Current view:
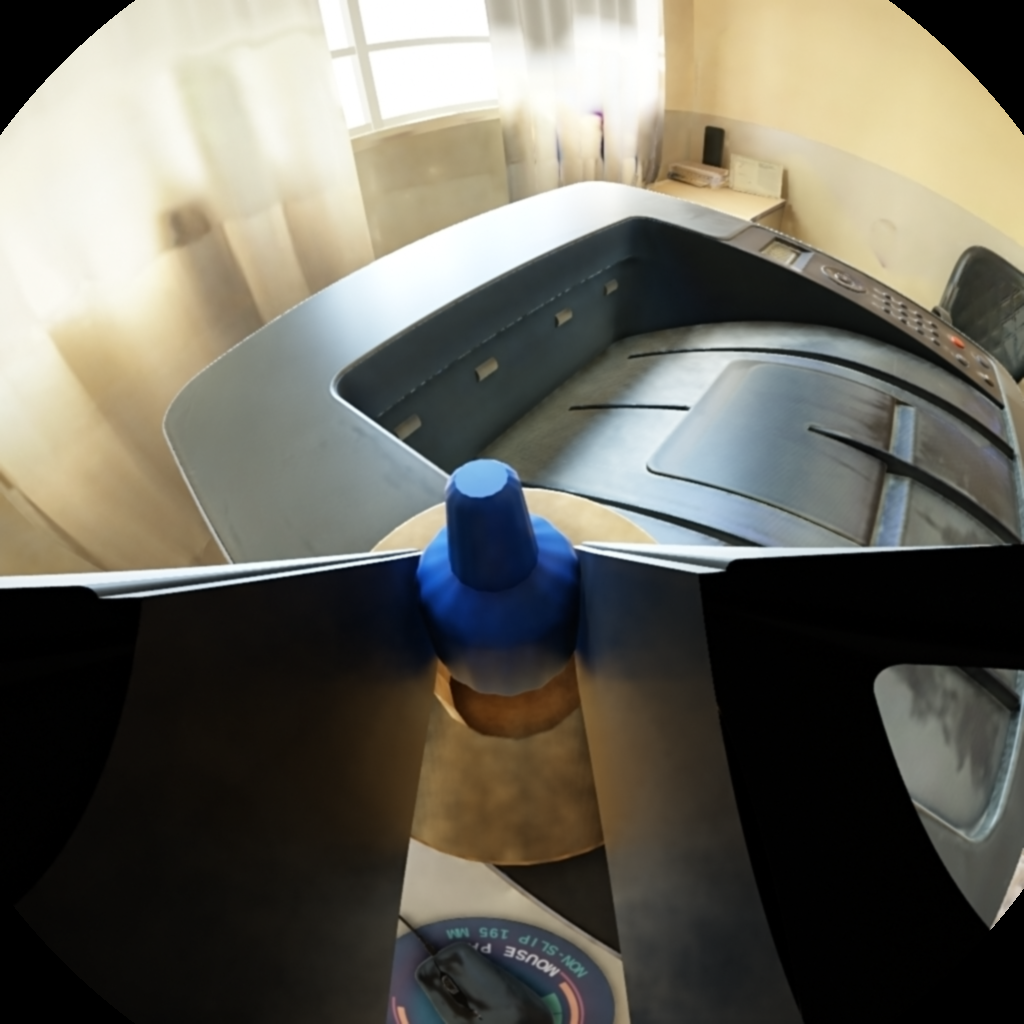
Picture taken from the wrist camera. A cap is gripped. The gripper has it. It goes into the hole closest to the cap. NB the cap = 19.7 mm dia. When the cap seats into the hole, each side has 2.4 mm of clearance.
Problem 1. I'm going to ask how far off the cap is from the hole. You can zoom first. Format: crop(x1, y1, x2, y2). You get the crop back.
crop(310, 380, 710, 780)
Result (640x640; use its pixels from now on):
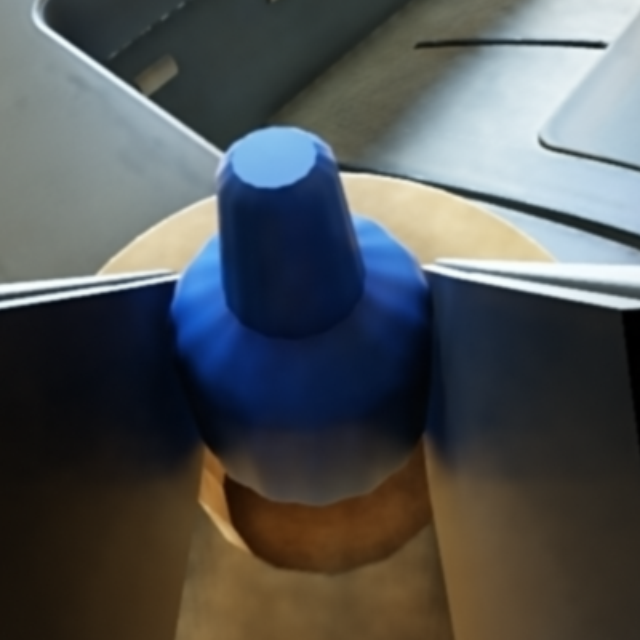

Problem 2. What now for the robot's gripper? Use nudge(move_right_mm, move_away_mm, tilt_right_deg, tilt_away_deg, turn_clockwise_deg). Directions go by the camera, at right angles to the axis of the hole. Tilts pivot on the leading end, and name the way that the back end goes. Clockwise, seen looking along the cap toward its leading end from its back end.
nudge(-0.4, -2.3, -2, -5, 0)

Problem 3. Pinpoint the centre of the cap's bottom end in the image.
(312, 392)

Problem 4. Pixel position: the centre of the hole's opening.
(320, 439)

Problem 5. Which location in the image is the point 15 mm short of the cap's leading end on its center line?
(296, 294)

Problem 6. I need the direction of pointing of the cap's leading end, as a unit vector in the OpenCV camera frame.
[0.06, 0.65, 0.76]

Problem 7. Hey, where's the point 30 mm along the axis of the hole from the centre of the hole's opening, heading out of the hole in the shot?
(279, 282)

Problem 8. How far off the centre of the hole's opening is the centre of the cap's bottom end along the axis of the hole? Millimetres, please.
6.5 mm

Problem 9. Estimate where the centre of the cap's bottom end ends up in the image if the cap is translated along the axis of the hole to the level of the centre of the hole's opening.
(318, 415)

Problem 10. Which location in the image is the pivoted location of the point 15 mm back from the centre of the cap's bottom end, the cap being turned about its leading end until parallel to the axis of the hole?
(293, 314)
